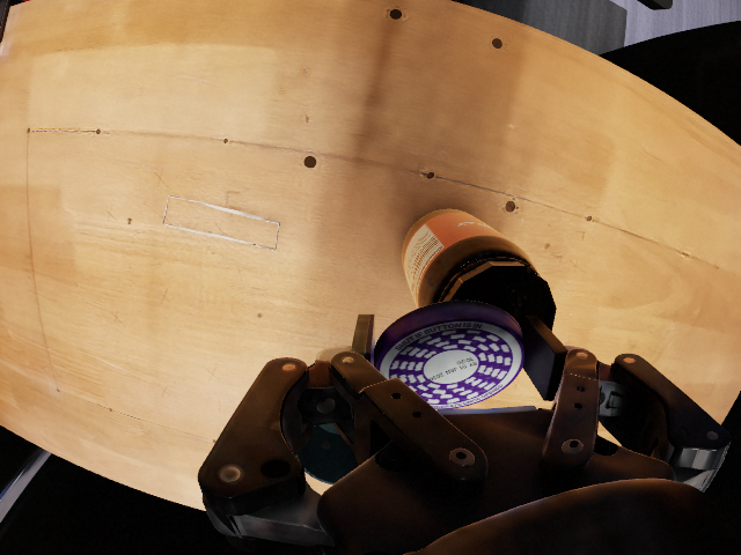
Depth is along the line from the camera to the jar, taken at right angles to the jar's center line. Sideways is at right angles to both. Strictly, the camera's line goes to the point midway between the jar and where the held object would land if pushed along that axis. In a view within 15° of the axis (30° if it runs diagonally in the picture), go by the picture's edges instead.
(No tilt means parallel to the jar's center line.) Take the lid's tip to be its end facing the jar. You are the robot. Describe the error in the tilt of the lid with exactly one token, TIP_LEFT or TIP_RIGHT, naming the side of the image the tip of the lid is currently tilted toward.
TIP_RIGHT
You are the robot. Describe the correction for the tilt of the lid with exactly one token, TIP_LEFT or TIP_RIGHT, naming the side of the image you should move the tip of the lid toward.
TIP_LEFT
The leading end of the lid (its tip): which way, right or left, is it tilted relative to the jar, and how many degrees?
Right, 13°
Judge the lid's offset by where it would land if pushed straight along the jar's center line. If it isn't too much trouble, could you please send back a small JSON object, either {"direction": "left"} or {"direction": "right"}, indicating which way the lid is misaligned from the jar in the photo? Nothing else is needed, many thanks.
{"direction": "left"}
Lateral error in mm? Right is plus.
-28 mm
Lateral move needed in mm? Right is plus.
28 mm
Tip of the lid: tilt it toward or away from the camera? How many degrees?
Away, 16°
